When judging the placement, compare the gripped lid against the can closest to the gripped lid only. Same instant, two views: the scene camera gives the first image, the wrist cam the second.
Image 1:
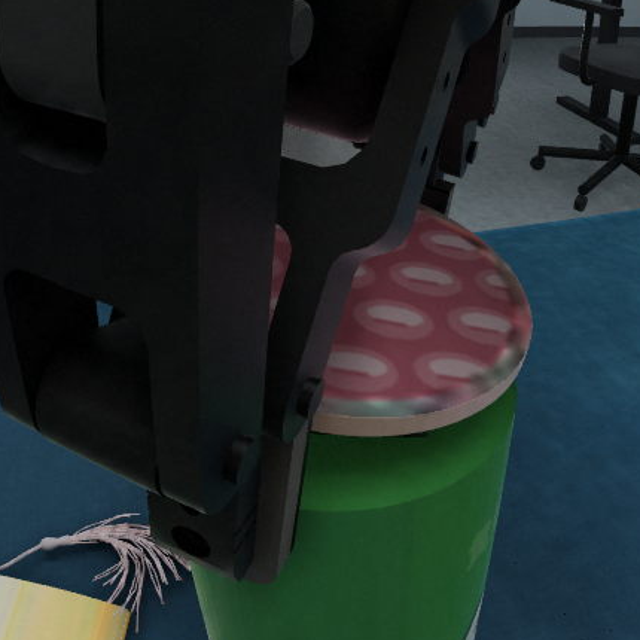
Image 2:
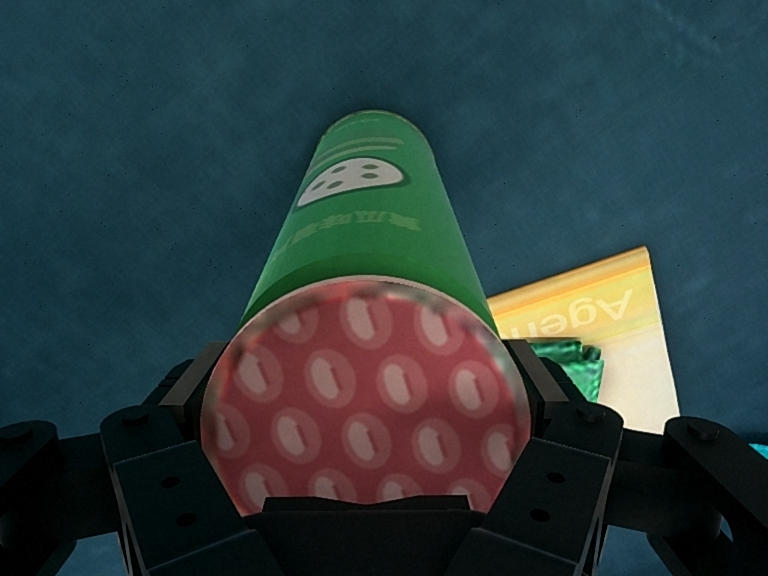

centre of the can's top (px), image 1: [335, 374]
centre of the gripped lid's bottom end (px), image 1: [333, 289]
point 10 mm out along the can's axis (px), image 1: [335, 330]
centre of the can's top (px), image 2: [368, 381]
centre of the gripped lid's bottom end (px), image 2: [366, 431]
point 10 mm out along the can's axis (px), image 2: [368, 406]
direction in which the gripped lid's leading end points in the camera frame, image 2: [-0.02, -0.24, 0.97]
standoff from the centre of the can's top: 18.5 mm
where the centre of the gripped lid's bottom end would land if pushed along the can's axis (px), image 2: [367, 383]
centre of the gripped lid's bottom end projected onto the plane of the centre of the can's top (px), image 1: [333, 372]

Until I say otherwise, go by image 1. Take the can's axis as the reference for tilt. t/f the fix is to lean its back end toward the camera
false

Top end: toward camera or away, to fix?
away

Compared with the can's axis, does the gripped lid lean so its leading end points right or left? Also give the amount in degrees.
10 degrees left

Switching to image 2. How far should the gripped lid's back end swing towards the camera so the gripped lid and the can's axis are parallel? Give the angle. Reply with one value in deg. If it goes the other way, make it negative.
-10

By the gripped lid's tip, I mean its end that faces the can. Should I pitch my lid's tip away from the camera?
No.
